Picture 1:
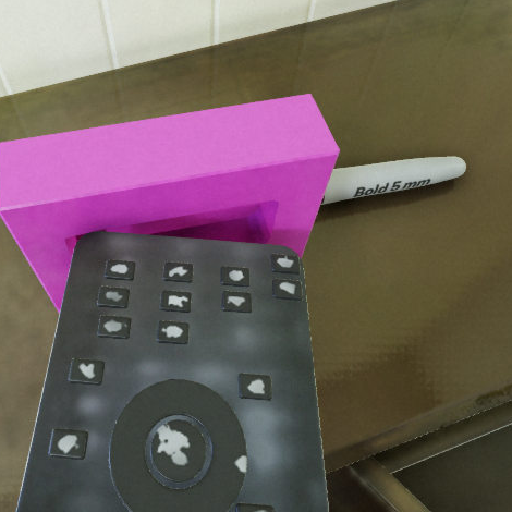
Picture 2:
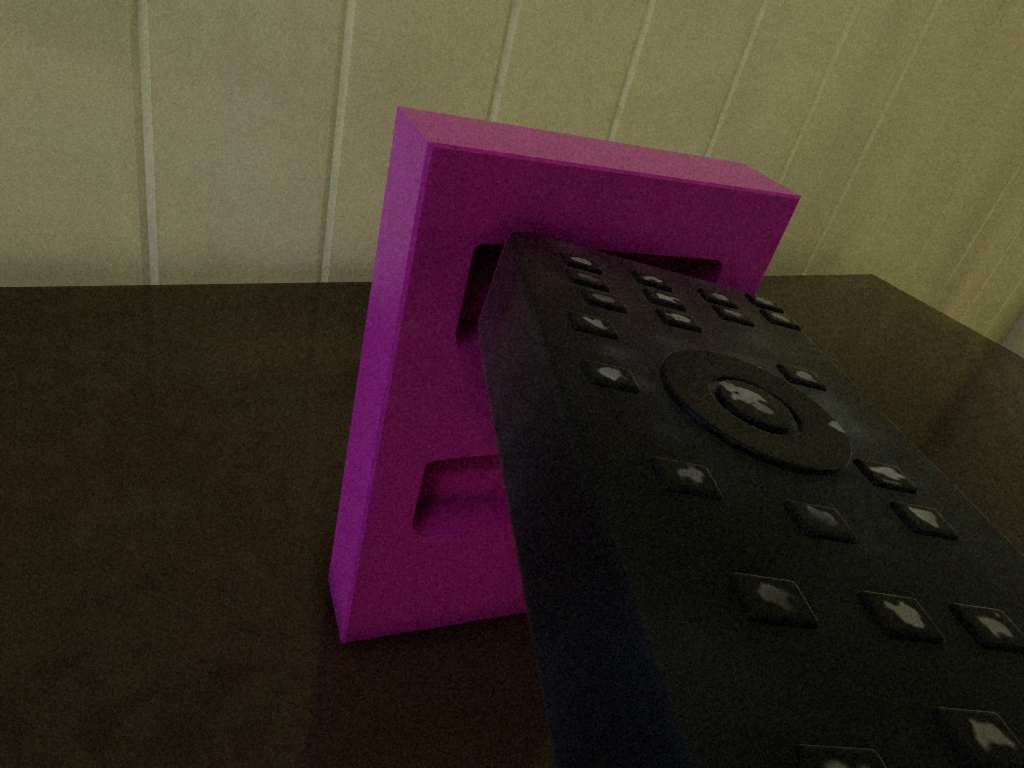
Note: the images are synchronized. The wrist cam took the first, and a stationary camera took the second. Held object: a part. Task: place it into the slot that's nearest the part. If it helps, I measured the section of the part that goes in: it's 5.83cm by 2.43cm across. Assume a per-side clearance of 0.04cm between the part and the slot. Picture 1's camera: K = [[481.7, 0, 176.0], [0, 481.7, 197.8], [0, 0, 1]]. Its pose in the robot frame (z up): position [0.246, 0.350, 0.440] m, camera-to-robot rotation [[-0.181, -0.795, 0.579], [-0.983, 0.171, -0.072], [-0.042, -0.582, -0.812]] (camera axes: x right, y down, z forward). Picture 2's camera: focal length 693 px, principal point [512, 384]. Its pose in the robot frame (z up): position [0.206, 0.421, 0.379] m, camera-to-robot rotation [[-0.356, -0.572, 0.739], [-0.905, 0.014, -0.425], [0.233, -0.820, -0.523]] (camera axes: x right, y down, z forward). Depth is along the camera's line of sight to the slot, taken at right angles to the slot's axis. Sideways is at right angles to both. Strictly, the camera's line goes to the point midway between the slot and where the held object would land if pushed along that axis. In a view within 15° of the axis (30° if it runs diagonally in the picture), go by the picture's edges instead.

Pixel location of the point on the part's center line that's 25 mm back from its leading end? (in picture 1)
[182, 346]
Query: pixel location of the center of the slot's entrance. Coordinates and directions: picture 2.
[593, 305]
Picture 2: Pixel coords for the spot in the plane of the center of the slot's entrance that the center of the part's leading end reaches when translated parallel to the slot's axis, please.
[606, 294]
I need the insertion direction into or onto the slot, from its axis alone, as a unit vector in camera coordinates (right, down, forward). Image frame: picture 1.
[-0.18, -0.79, 0.58]
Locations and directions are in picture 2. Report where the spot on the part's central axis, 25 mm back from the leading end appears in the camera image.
[661, 378]
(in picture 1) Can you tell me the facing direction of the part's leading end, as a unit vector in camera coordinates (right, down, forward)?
[0.06, -0.80, 0.59]
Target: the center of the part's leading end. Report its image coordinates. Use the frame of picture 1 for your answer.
[187, 257]
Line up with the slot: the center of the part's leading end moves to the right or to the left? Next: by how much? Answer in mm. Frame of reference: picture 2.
3.6 mm left
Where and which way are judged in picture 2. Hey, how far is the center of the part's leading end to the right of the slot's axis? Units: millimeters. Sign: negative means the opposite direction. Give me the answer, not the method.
3.6
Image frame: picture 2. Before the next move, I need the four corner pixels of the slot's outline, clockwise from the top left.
[476, 239], [725, 260], [684, 356], [450, 354]
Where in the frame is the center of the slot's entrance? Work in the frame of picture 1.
[175, 241]
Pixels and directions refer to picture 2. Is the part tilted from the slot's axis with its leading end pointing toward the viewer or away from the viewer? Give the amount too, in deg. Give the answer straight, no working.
12° away
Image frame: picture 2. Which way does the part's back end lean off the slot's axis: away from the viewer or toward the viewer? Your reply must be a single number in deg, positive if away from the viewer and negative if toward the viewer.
-12
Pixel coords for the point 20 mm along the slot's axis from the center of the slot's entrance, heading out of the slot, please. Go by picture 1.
[188, 305]
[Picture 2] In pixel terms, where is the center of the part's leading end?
[623, 311]
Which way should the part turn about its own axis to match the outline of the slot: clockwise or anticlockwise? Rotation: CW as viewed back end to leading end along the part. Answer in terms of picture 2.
anticlockwise
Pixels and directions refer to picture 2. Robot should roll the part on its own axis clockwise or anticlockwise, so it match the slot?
anticlockwise
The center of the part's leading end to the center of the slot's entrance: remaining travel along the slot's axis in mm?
7.3 mm
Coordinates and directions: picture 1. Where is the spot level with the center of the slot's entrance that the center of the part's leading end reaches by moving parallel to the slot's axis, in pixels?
[182, 234]
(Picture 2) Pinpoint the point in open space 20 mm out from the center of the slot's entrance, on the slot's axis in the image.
[640, 357]
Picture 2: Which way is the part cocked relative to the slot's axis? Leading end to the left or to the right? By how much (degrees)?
7° right
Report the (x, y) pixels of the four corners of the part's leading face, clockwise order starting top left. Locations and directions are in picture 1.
[85, 227], [294, 244], [276, 283], [93, 268]
